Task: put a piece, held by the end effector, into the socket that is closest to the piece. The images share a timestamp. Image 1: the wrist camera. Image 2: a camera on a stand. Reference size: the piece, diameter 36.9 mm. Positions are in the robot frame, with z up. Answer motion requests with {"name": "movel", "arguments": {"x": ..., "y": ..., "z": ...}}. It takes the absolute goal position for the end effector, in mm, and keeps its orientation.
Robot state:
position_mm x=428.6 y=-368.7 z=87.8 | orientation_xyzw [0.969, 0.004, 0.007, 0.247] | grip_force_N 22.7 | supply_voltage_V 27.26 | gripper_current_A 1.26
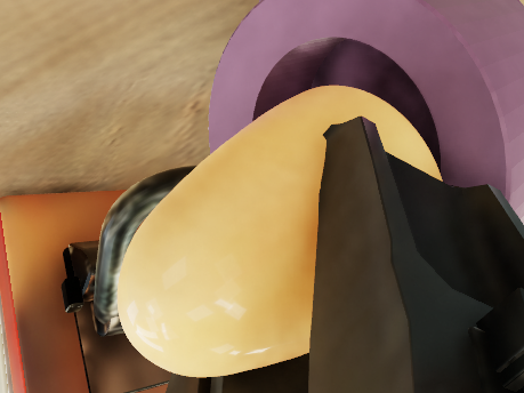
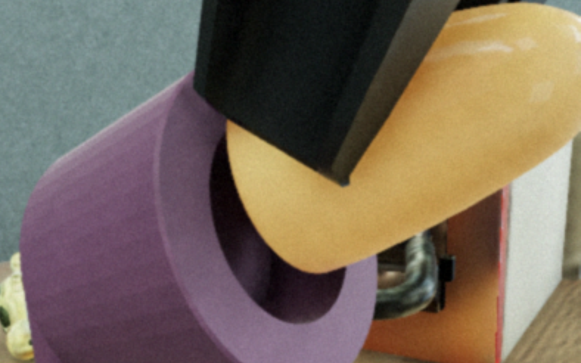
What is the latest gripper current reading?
1.26 A
